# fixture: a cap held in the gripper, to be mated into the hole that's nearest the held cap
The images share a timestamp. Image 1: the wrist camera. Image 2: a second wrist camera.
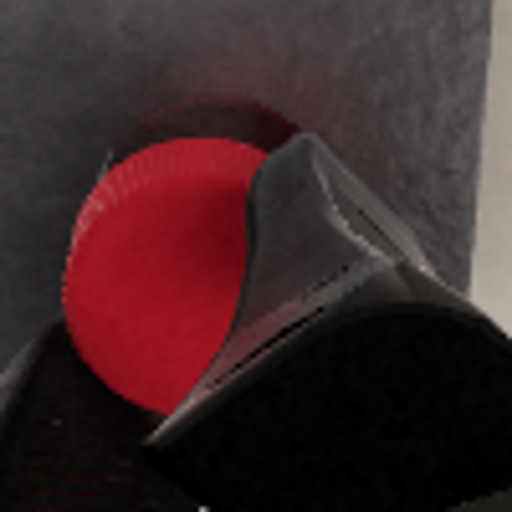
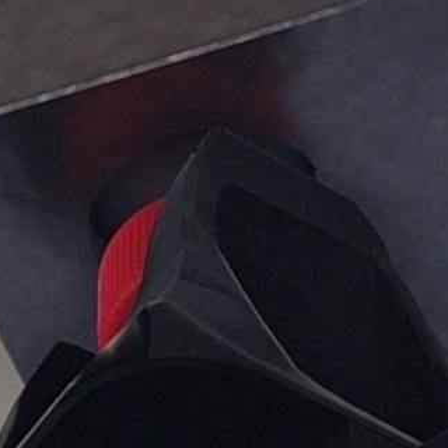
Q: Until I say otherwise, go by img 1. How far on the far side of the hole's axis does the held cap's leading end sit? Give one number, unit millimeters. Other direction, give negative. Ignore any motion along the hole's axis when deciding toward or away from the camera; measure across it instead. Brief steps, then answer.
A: Img 1: leading end at [203, 255], hole at [217, 216]
Img 2: leading end at [222, 282], hole at [207, 221]
Let g be the gap along the axis, d the offset away from img 1's camera, and s the offset to the right in img 1
s ≈ 0.0 mm
In img 1 it looks 4.8 mm out along the axis: 0.37 g + 0.93 d = 4.8
In img 2 it looks 7.7 mm out along the axis: 0.68 g - 0.72 d - 0.14 s = 7.7
Solving: g = 11.8 mm, d = 0.5 mm
Answer: 0.5
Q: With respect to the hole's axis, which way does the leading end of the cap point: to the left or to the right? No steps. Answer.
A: left
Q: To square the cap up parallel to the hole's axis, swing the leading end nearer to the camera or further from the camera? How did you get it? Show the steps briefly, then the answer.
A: Leading end at [203, 255]
10 mm back along its center line: [198, 299]
If it were straight, that would be at [190, 290]
The difference has a component of 6.2 px further from the camera
At about 8.45 px/mm, that's 6.2 / 8.45 = 0.7 mm
Its tail end leans asin(0.7 / 10) = 4° that way, so its leading end points nearer to the camera
Answer: further
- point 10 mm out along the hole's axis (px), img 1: [206, 247]
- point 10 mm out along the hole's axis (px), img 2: [219, 274]
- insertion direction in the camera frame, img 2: [-0.12, -0.67, 0.74]
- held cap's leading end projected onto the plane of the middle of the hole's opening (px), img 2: [207, 218]
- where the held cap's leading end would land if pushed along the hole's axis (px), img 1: [215, 219]
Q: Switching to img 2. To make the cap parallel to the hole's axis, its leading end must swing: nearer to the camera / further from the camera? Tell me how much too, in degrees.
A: 5° nearer
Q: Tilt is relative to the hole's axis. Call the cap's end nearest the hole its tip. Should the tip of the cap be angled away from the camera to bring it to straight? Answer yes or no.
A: no
